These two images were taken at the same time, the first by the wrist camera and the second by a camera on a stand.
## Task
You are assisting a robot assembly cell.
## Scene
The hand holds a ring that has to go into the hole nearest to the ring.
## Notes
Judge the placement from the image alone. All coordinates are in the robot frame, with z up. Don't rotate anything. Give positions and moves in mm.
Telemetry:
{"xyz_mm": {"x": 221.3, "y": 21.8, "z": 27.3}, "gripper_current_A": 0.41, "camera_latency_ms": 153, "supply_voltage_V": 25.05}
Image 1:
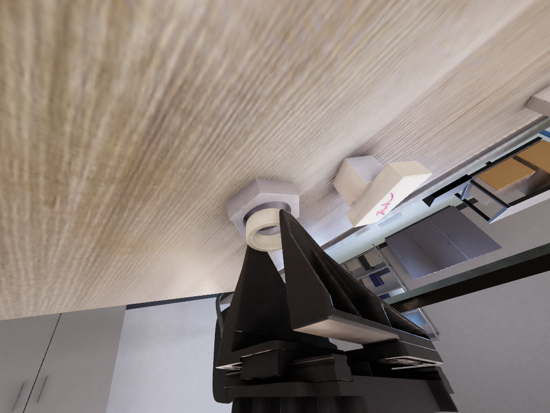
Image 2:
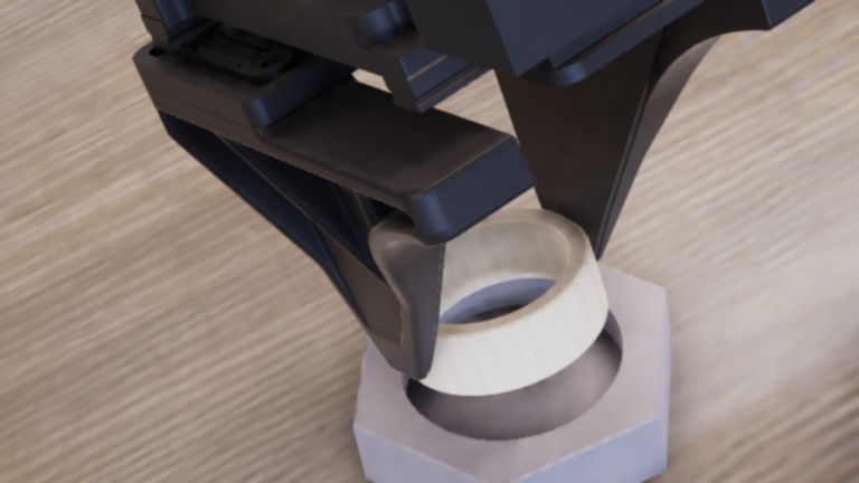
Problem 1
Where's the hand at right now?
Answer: {"x": 221.3, "y": 21.8, "z": 27.3}
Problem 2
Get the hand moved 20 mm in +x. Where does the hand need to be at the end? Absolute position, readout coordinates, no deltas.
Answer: {"x": 241.3, "y": 21.8, "z": 27.3}
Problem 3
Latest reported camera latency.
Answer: 153 ms
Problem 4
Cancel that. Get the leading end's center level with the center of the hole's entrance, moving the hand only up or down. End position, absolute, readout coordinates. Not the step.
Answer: {"x": 221.3, "y": 21.8, "z": 19.5}
